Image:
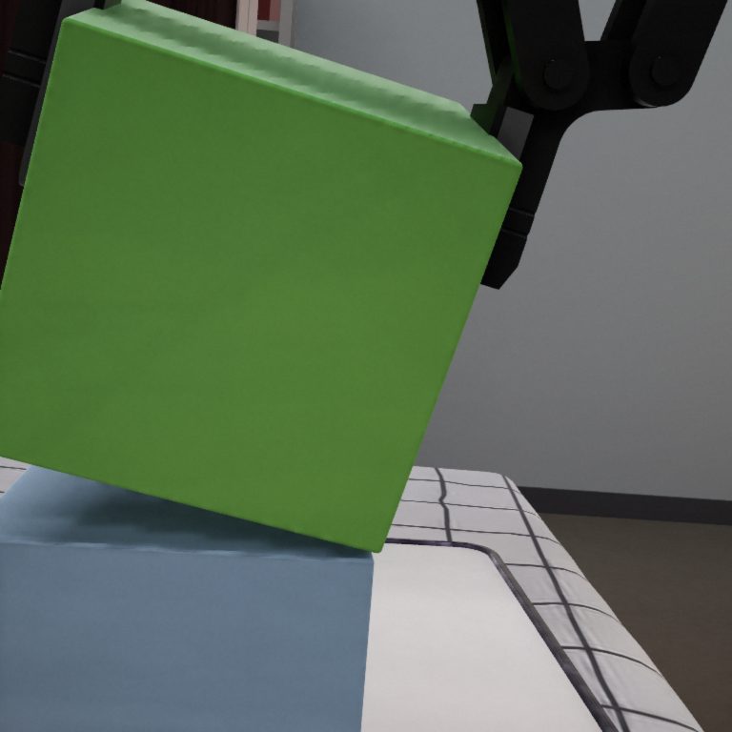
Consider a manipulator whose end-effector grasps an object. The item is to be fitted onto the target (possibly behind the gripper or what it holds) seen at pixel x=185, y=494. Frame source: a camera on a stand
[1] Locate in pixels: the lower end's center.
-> [194, 423]
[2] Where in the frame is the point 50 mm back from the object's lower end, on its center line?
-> [266, 180]
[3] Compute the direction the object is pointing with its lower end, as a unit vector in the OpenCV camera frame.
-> [-0.31, 0.90, 0.31]
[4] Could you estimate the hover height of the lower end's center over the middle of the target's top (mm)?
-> 15.0 mm
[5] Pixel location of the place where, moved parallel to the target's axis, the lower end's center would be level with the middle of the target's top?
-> [189, 499]
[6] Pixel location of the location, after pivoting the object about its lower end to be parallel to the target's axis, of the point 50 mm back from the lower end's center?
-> [210, 164]
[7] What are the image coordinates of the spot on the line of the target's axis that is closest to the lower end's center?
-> [190, 420]
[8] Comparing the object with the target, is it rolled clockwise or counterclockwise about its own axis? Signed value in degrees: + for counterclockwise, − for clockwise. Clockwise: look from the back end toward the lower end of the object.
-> 3
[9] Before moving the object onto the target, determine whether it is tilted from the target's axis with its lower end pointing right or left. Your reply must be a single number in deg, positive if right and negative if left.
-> -12
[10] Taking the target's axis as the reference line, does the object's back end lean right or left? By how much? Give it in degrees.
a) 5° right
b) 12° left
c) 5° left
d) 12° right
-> d
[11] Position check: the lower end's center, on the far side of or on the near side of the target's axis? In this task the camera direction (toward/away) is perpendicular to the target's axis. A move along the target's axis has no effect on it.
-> Near side
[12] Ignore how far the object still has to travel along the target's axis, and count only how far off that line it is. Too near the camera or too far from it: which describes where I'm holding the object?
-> Too near the camera.
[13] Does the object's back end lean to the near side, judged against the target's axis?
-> Yes
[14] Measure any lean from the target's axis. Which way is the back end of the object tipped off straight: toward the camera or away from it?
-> The back end is tipped toward the camera.
